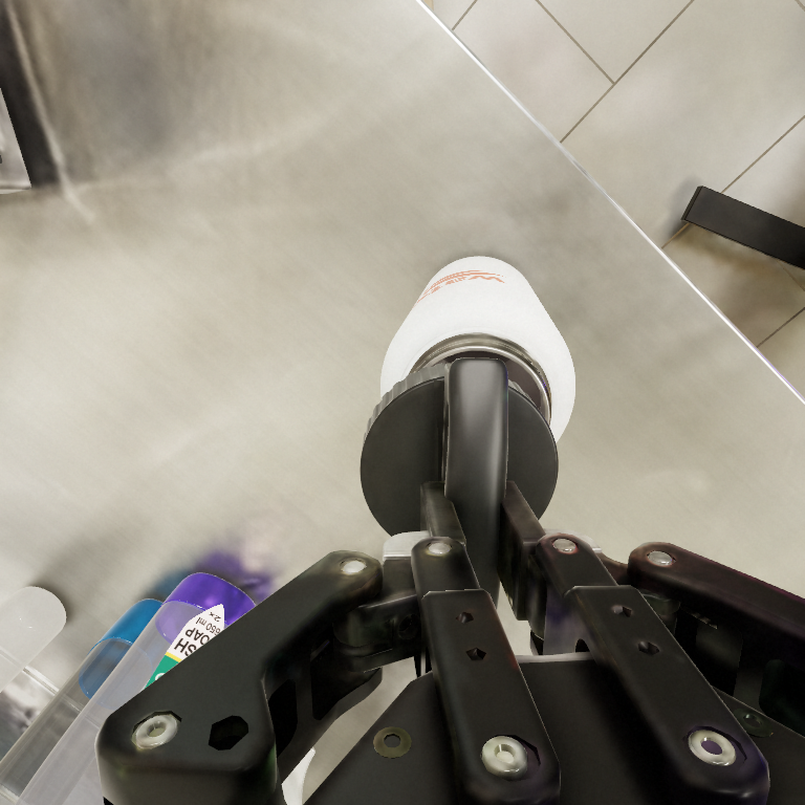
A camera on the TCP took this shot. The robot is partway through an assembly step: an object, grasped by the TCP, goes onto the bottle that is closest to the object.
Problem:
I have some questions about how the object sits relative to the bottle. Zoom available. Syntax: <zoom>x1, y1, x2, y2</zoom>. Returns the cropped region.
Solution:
<zoom>280, 180, 680, 580</zoom>
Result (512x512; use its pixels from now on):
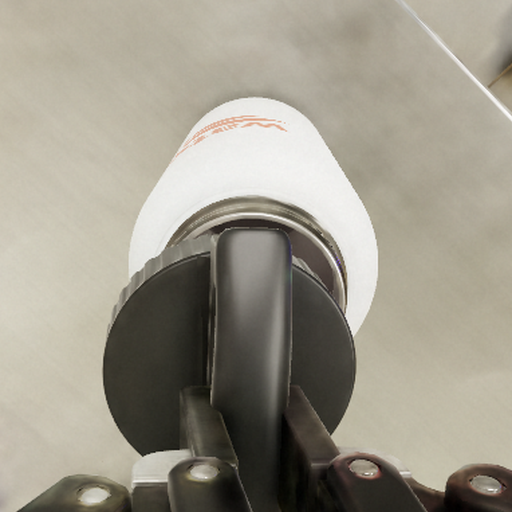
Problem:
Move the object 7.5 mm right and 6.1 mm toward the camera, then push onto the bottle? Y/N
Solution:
No. Swing the object's rear end 7° left and 3° away from the camera, pivoting on its leading end. Then make that move, and guide it straight on.
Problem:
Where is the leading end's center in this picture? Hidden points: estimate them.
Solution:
(222, 347)
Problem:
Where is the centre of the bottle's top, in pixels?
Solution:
(250, 304)
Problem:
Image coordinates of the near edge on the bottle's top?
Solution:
(256, 211)
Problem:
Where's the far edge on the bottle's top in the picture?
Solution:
(244, 389)
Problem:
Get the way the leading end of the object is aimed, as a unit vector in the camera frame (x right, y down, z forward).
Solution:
[-0.01, -0.27, 0.96]
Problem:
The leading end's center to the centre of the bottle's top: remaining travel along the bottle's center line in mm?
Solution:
21.8 mm
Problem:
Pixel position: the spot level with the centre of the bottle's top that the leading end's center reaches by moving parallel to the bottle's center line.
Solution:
(225, 320)
